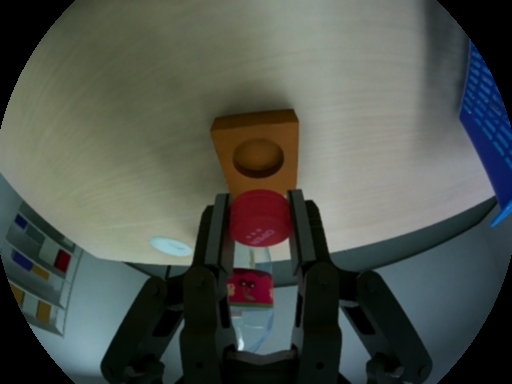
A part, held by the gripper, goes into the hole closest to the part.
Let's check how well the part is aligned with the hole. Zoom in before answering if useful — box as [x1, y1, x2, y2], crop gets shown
[200, 100, 380, 280]
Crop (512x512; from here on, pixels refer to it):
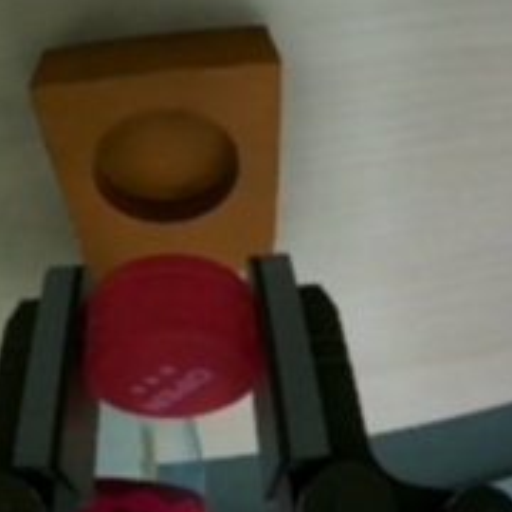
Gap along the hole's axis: 41.5 mm
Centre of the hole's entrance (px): (165, 170)
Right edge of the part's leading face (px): (252, 307)
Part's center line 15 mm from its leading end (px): (172, 385)
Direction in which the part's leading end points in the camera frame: [0.00, -0.74, 0.67]
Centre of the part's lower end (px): (170, 309)
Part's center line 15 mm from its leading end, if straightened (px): (172, 385)

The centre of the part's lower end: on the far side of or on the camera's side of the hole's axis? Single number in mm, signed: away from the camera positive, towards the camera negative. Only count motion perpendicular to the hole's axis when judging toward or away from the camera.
-2.7

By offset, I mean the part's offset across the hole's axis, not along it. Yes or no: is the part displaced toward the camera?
Yes
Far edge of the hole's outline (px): (166, 223)
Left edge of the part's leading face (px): (88, 310)
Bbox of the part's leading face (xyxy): [87, 253, 253, 352]
